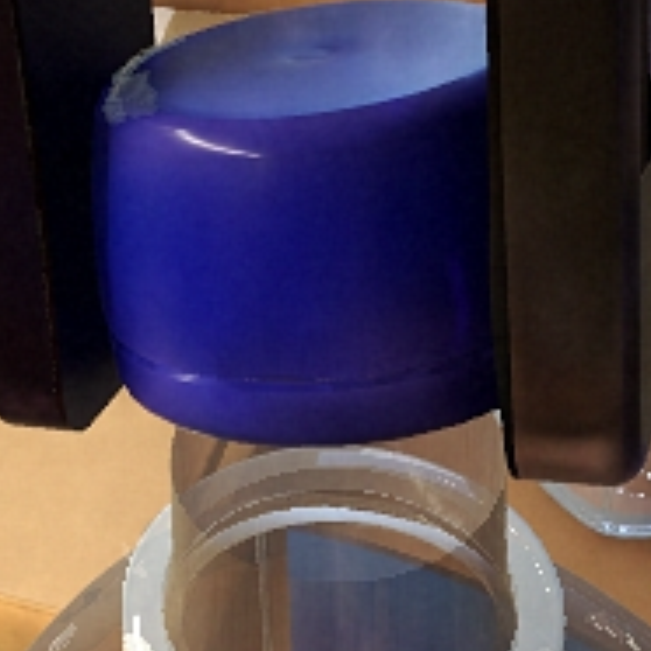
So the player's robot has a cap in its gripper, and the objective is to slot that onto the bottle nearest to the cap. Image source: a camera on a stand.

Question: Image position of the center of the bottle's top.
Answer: x=332, y=454
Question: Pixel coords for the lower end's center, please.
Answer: x=333, y=353
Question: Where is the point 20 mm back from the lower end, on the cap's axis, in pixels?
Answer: x=312, y=80
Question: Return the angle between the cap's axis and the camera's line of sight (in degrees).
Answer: 65°
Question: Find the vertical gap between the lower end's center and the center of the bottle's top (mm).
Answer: 8.9 mm
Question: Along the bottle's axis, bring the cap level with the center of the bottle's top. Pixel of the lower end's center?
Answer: x=334, y=435
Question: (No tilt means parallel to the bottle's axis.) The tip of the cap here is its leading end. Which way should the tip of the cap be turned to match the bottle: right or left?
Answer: Left
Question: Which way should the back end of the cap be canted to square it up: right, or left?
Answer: It should be canted right.
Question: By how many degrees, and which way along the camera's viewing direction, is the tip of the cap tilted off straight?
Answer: 22° toward the camera
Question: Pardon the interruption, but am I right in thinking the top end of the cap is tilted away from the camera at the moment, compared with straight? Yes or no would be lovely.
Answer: Yes
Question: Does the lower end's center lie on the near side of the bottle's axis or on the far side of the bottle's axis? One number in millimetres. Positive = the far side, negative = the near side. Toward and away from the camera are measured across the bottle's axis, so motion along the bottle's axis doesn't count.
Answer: +1.8
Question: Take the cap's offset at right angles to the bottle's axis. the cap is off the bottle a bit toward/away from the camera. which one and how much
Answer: away, 1.8 mm
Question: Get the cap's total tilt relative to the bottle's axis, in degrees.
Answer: 22°
